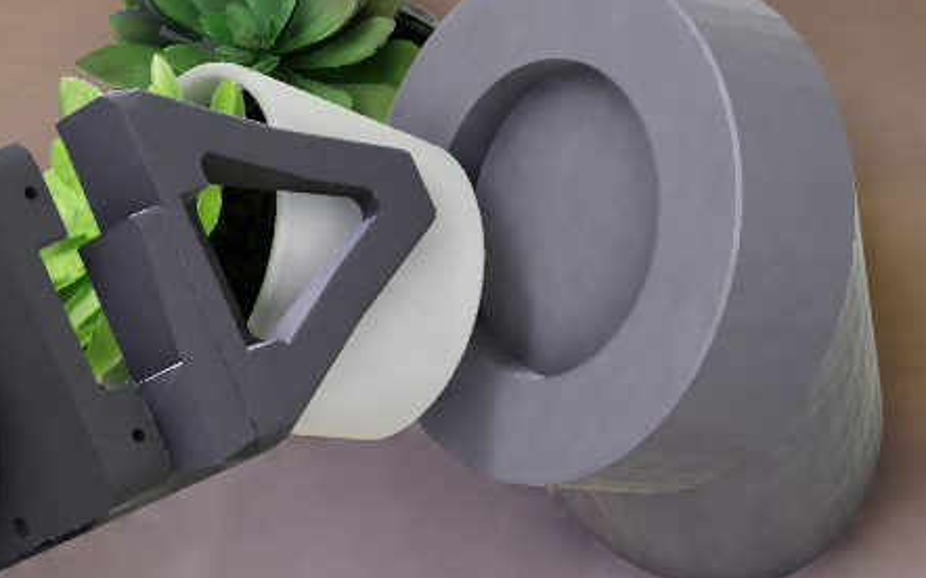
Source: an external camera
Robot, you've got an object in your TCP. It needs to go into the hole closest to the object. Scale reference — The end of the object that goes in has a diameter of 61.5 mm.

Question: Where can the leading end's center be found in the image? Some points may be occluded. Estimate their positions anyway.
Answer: [400, 292]

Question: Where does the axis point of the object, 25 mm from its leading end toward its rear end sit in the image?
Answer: [294, 267]

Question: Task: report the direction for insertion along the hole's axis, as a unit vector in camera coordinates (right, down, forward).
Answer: [0.72, 0.09, 0.69]

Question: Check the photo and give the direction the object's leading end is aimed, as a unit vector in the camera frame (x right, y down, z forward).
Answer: [0.80, 0.20, 0.56]

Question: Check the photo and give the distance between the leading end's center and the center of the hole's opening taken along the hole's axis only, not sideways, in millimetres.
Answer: 8

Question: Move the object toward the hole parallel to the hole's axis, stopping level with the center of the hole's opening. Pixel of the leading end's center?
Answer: [428, 295]

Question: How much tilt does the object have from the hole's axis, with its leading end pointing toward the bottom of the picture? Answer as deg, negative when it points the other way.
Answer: 6

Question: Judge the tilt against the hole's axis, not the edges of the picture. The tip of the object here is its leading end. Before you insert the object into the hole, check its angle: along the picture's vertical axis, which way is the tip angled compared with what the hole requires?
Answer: Down

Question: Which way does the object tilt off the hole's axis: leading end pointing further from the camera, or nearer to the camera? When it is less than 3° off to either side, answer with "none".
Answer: nearer

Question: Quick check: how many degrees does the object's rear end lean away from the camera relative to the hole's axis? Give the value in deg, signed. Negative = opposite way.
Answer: 9

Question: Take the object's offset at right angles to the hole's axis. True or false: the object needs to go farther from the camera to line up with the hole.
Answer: False

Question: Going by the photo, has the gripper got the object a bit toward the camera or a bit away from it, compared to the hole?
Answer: A bit away from the camera, 29 mm.

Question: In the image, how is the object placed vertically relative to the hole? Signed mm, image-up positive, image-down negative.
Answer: -18 mm

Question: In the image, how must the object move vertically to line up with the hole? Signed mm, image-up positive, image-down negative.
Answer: +18 mm
